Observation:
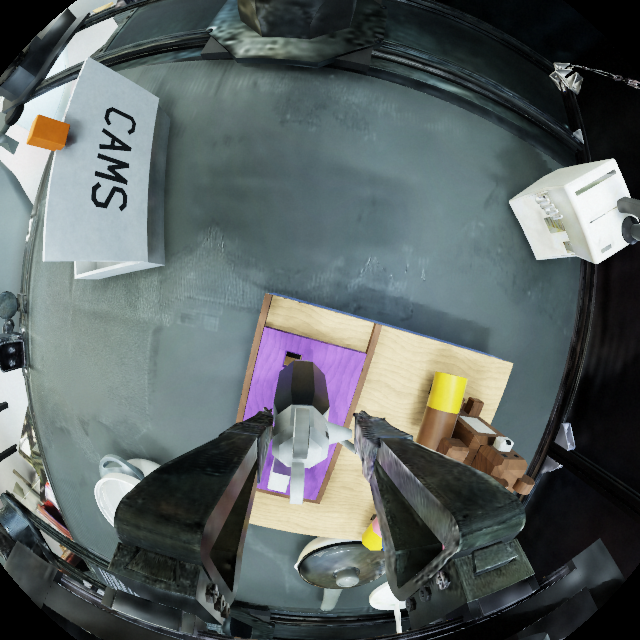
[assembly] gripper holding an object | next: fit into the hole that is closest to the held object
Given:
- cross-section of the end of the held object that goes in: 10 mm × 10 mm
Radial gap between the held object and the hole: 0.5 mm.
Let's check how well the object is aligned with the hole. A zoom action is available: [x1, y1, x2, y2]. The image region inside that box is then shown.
[250, 320, 350, 420]
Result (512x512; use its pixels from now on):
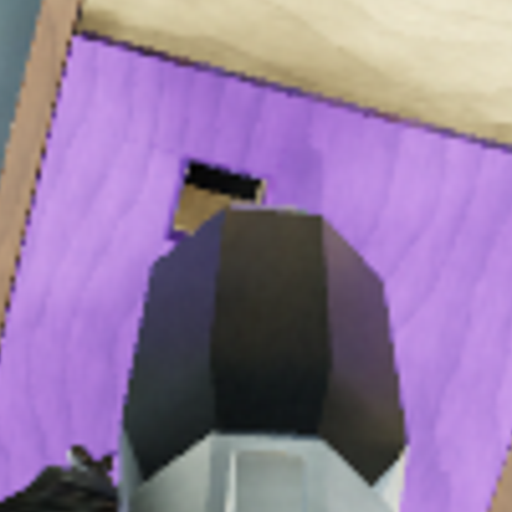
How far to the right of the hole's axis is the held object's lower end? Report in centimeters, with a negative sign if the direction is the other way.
0.69
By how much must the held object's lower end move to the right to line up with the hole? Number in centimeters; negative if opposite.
-0.69
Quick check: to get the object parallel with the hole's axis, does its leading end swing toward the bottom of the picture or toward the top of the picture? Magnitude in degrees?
Down, 8 deg
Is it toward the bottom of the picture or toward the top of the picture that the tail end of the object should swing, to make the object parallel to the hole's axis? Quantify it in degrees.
Up, 8 deg
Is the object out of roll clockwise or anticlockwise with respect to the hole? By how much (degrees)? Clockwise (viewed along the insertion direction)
Anticlockwise, 11 deg
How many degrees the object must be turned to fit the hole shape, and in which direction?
11° clockwise
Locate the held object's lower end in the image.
(267, 229)
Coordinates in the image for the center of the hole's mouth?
(217, 210)
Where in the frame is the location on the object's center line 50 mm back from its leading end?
(261, 435)
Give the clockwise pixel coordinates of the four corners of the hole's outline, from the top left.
(186, 158), (270, 181), (248, 262), (164, 239)
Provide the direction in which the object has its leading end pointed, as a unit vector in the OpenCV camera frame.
[-0.05, -0.25, 0.97]
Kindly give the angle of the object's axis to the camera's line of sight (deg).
24 deg
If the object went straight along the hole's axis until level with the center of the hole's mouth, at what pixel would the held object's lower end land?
(268, 213)
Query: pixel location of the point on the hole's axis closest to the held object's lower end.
(213, 227)
